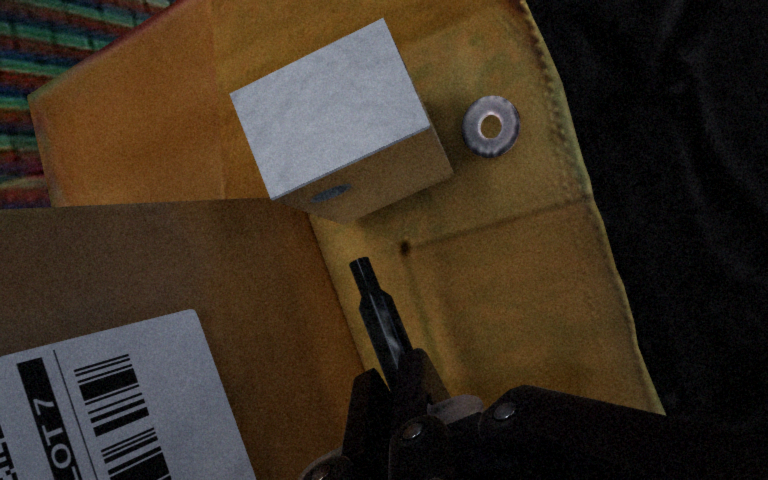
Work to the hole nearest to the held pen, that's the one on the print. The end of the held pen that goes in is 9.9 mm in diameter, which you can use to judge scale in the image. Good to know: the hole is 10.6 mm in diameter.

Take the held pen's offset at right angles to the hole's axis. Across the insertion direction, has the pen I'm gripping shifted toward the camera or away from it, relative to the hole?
It has shifted toward the camera.

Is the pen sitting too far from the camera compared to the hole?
No

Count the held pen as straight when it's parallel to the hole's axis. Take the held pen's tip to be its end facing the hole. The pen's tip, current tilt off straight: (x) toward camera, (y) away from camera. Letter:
y

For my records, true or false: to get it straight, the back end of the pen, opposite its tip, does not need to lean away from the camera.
False
